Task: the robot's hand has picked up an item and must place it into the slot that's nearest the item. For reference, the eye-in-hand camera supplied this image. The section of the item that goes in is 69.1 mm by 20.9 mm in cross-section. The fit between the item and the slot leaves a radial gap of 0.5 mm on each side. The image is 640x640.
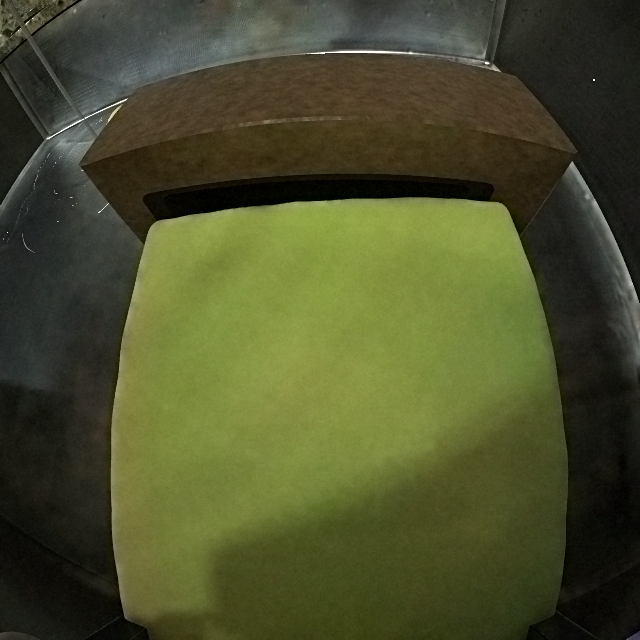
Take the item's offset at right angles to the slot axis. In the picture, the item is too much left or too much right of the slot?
Too much right
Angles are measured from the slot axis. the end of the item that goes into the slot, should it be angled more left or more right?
right
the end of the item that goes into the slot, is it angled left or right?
left
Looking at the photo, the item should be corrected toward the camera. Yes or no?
No
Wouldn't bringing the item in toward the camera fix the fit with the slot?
No
